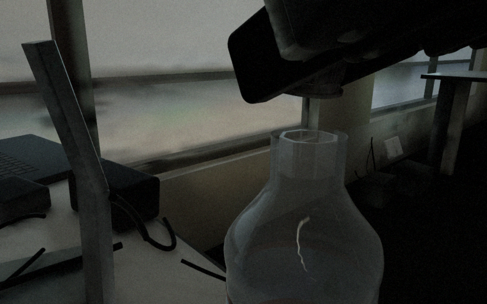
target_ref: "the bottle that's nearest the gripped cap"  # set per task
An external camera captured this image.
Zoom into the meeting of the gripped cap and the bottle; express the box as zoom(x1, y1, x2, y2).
zoom(220, 20, 400, 200)
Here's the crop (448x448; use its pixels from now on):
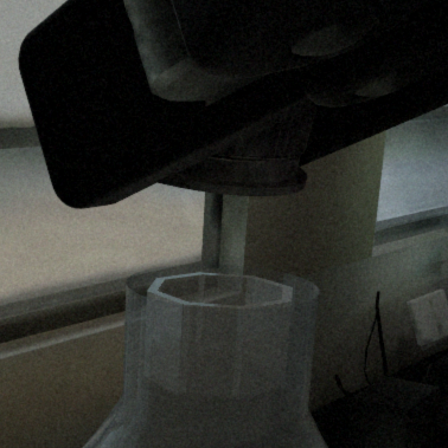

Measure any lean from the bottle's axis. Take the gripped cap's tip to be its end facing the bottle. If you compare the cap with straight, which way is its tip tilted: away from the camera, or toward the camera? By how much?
Away from the camera, 6 degrees

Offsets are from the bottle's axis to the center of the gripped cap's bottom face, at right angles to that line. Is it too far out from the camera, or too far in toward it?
Too far in toward the camera, 11.2 mm.

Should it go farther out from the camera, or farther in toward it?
Farther out from the camera, 11.2 mm.

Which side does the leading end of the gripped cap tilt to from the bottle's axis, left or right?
left

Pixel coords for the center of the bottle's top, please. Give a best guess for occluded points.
[220, 289]

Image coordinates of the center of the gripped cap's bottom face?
[194, 167]

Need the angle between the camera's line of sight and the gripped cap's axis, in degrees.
78°

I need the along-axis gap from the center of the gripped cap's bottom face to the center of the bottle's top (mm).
18.5 mm

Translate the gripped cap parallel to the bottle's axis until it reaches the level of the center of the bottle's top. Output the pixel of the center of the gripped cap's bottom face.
[187, 307]
